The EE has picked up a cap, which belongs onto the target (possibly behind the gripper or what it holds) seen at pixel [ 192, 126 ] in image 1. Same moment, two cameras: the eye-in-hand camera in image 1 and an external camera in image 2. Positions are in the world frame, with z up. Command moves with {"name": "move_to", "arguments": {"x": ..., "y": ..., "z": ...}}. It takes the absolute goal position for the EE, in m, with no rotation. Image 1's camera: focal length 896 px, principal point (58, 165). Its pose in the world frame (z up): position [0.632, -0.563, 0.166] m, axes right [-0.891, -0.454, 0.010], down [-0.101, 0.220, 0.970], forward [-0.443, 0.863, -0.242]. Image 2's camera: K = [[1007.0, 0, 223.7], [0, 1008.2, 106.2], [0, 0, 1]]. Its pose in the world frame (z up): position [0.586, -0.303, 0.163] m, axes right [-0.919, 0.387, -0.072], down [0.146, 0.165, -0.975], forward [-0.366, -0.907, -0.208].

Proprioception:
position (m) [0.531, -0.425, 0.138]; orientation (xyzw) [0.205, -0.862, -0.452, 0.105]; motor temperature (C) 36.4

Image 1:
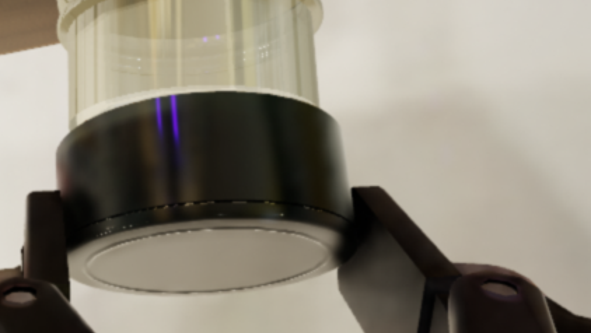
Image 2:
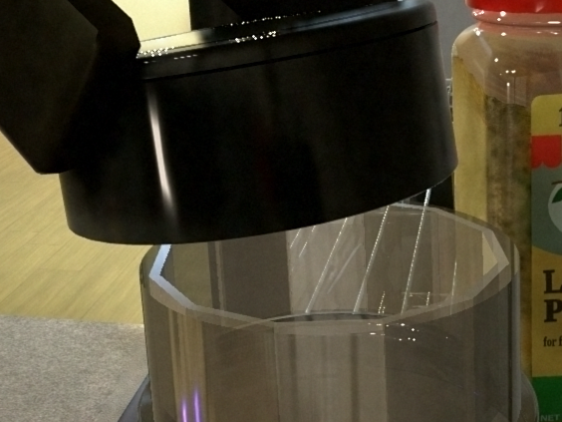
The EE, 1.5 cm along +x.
{"name": "move_to", "arguments": {"x": 0.546, "y": -0.425, "z": 0.138}}
